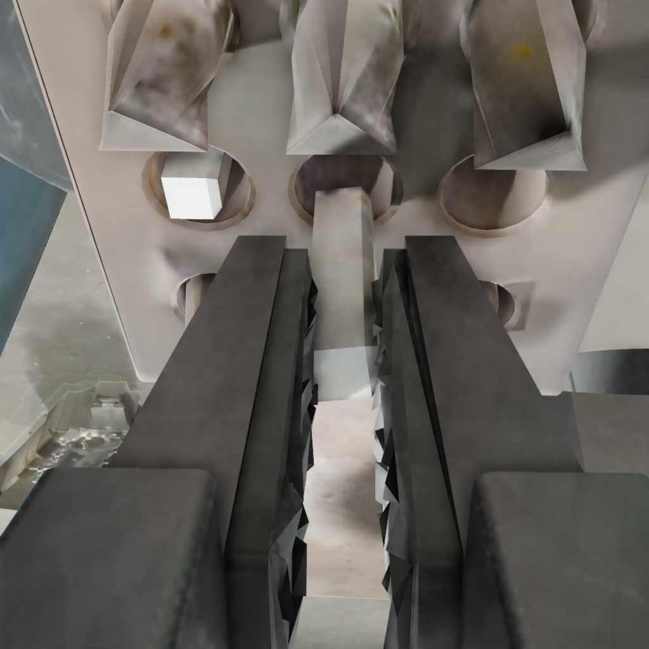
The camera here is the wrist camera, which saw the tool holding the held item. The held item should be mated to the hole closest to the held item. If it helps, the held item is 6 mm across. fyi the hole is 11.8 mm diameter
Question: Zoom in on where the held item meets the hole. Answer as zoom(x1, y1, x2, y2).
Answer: zoom(200, 80, 580, 460)
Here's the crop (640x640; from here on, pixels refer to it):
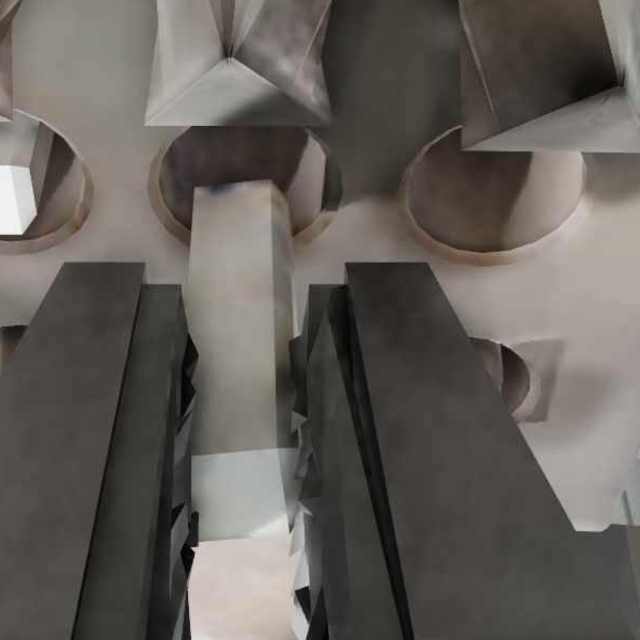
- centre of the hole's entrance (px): [244, 190]
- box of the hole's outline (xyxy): [157, 117, 332, 255]
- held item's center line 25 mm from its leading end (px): [244, 473]
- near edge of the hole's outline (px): [248, 117]
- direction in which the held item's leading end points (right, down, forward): [0.02, -0.64, 0.77]
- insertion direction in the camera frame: [0.05, -0.76, 0.65]
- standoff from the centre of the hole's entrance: 2.6 mm
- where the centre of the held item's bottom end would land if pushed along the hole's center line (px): [246, 196]
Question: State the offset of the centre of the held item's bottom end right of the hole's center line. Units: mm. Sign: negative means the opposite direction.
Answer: 0.2
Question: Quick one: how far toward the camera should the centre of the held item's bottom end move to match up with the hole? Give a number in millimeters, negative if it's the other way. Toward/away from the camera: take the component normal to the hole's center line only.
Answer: 0.5
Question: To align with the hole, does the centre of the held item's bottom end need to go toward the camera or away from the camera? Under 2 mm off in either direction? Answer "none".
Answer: none
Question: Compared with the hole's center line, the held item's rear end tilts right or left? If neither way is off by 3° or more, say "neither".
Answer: neither
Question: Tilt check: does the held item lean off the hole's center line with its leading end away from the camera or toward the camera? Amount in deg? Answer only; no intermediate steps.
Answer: away, 10°
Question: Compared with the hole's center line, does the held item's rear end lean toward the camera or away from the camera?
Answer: toward
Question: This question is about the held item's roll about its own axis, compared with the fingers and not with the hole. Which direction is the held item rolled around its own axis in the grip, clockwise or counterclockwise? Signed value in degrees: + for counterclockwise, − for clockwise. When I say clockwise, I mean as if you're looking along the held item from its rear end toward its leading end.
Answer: 7
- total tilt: 10°
